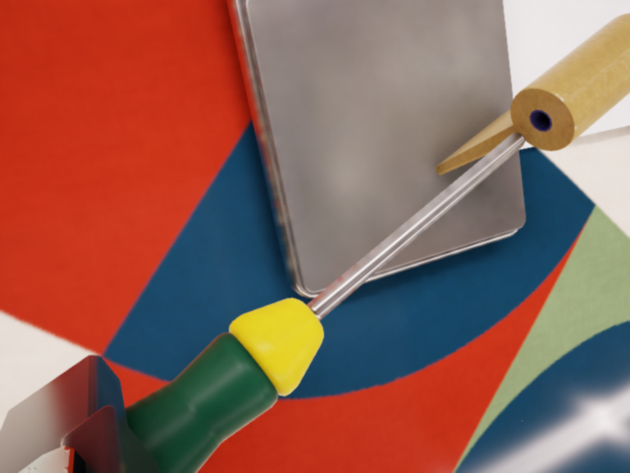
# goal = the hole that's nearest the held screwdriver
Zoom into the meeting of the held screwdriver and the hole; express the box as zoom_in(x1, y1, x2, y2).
zoom_in(440, 70, 590, 220)
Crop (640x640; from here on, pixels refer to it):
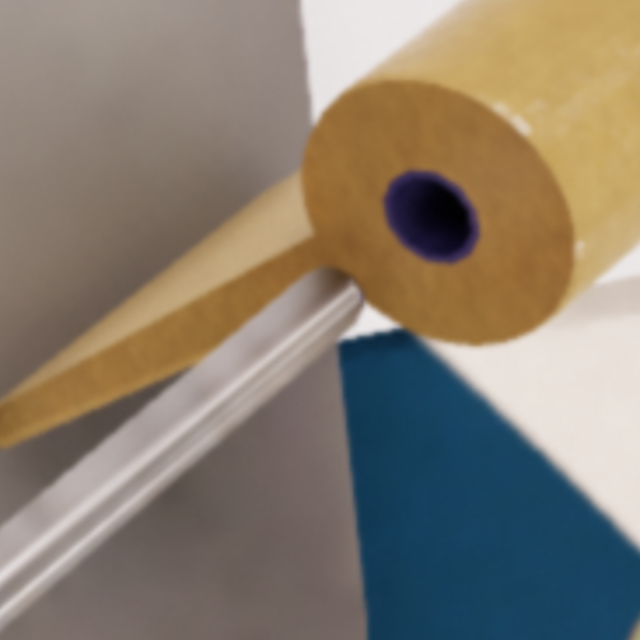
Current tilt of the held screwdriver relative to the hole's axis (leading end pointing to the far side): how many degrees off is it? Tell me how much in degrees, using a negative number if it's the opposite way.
6.1
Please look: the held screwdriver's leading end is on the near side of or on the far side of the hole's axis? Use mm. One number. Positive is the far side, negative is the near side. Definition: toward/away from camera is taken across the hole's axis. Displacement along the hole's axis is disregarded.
7.3
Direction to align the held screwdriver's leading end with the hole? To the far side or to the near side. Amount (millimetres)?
near side, 7.3 mm
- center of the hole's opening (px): x=430, y=217
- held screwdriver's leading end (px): x=339, y=291
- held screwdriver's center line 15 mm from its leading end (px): x=192, y=415
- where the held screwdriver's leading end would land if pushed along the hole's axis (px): x=361, y=273
